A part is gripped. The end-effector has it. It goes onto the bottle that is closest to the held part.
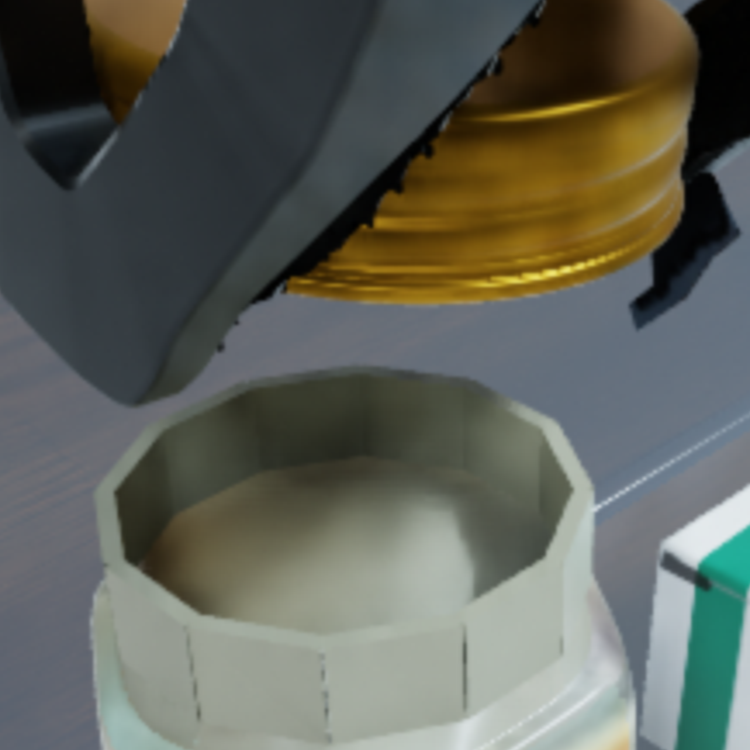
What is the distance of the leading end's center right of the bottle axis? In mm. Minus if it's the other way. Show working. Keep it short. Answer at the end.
Leading end at (376, 172), bottle at (343, 490)
Gap along the axis ≈ 21.3 mm
Pushed straight on, it lands at (391, 441)
Its miss has a component of 50.8 px right
Scale that way ≈ 13.84 px/mm
Offset = 50.8 / 13.84 = 3.7 mm
=> 3.7
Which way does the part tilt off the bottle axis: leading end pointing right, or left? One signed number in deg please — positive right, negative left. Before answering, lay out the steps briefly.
Leading end at (376, 172)
10 mm back along its center line: (385, 23)
If it were straight, that would be at (368, 24)
The difference has a component of 16.6 px right
At about 15.77 px/mm, that's 16.6 / 15.77 = 1.1 mm
Its tail end leans asin(1.1 / 10) = 6° that way, so its leading end points left
=> -6
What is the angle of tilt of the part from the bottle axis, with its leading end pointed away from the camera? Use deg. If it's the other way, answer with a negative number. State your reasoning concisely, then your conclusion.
Leading end at (376, 172)
10 mm back along its center line: (385, 23)
If it were straight, that would be at (368, 24)
The difference has a component of 1.8 px farther from the camera
At about 5.38 px/mm, that's 1.8 / 5.38 = 0.3 mm
Its tail end leans asin(0.3 / 10) = 2° that way, so its leading end points closer to the camera
=> -2
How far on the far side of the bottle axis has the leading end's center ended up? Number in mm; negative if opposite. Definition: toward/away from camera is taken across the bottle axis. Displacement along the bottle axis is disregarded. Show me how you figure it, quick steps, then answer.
Leading end at (376, 172), bottle at (343, 490)
Gap along the axis ≈ 21.3 mm
Pushed straight on, it lands at (391, 441)
Its miss has a component of 45.7 px farther from the camera
Scale that way ≈ 7.56 px/mm
Offset = 45.7 / 7.56 = 6.0 mm
=> 6.0
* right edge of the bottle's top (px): (588, 474)
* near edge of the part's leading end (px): (391, 308)
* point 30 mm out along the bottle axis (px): (312, 81)
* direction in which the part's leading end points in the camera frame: [-0.09, 0.83, 0.54]
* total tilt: 6°
